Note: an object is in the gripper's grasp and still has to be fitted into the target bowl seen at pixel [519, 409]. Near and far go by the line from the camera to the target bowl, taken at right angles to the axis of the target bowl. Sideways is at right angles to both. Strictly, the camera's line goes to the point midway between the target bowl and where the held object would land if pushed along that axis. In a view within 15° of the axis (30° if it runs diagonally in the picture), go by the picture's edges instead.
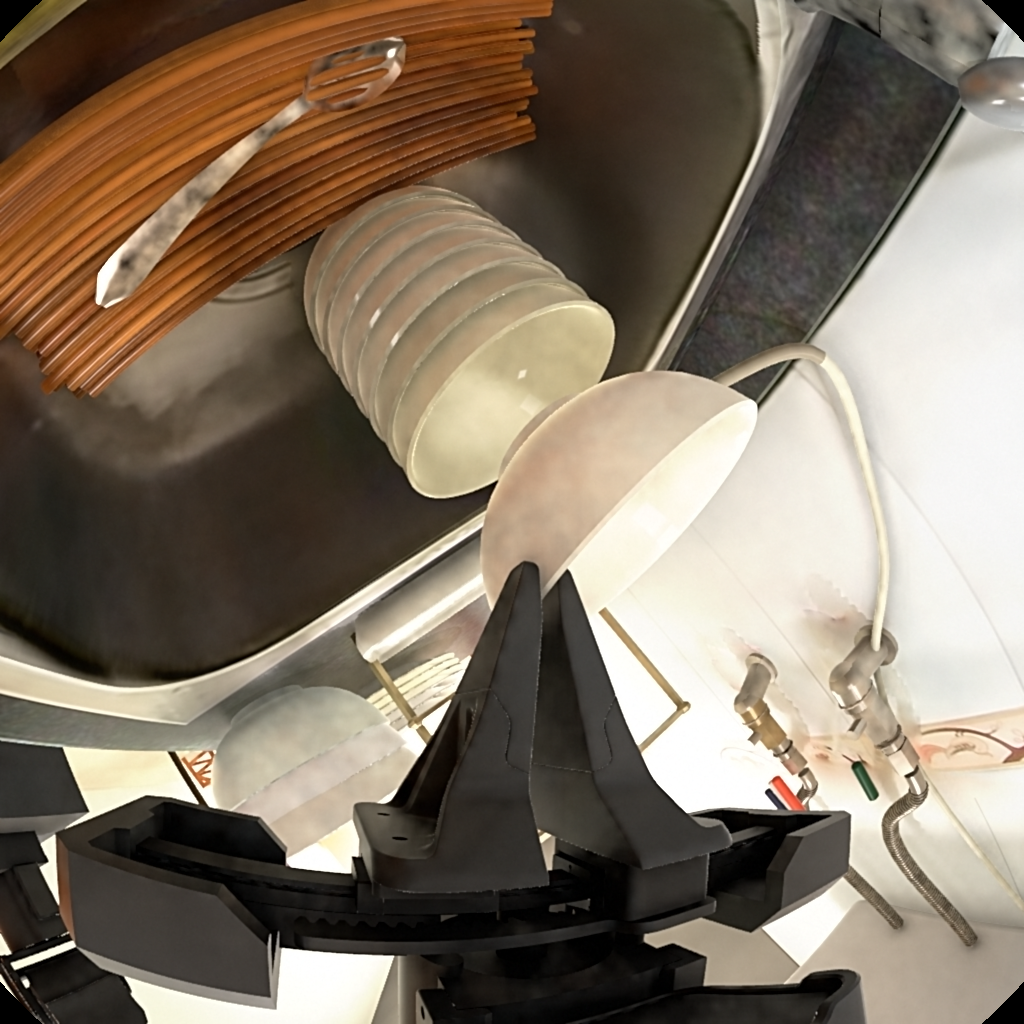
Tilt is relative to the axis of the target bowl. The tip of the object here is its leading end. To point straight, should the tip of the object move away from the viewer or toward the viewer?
toward
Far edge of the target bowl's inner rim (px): x=548, y=440
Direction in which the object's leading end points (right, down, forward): [-0.63, -0.67, 0.39]
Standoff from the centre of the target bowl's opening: 30.7 mm
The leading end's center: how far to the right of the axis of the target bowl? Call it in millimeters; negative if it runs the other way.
-1.2
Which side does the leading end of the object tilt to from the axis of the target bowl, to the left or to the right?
Left
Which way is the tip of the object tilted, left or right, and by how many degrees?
Left, 4 degrees
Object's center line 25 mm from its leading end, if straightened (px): x=593, y=494
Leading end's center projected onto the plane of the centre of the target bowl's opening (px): x=500, y=393
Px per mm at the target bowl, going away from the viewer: 1.0
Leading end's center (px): x=549, y=446
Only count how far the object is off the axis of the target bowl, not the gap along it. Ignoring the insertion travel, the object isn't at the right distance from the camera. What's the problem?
It's too close to the camera.
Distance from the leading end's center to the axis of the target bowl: 23.7 mm
